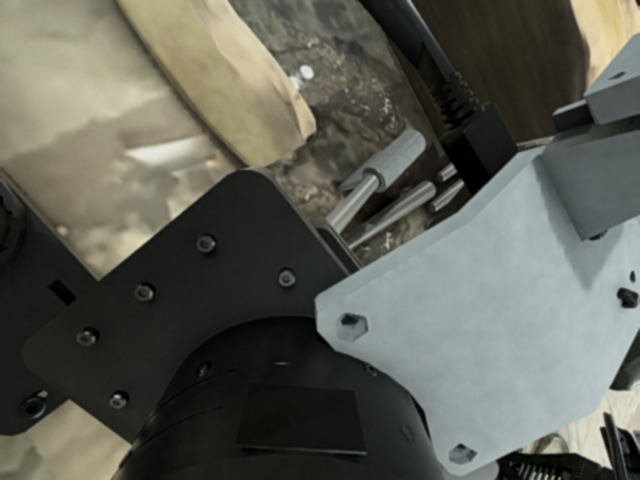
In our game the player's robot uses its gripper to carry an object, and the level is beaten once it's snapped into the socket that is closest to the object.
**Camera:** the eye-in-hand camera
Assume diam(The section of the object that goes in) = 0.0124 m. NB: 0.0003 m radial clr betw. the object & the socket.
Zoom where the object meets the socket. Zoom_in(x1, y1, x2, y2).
zoom_in(330, 140, 430, 240)
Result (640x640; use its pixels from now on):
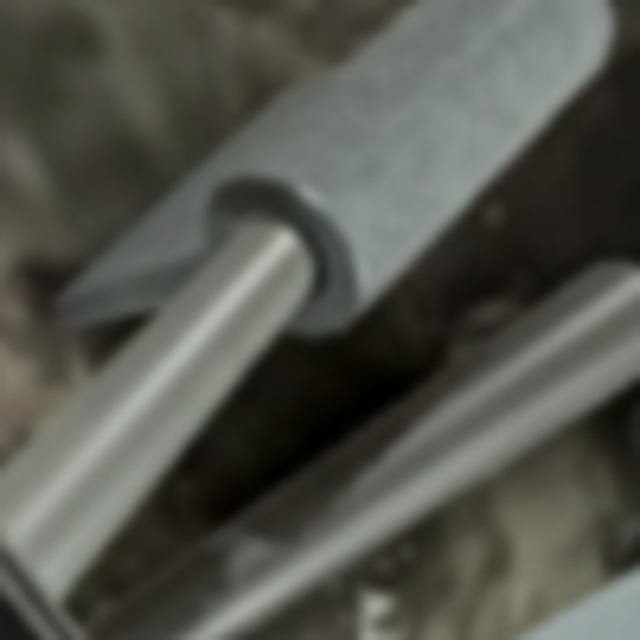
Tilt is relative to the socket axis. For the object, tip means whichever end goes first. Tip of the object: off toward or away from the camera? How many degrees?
Away, 7°
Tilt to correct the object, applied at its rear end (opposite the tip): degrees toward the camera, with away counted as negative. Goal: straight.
-7°
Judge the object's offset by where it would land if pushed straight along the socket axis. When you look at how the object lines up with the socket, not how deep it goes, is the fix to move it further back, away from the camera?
Yes
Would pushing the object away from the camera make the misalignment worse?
No
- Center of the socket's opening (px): (280, 258)
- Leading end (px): (277, 257)
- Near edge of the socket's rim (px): (307, 232)
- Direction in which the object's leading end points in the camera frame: [0.58, -0.65, 0.49]
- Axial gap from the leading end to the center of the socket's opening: 4.7 mm
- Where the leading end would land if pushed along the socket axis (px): (301, 234)
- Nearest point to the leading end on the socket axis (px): (256, 280)
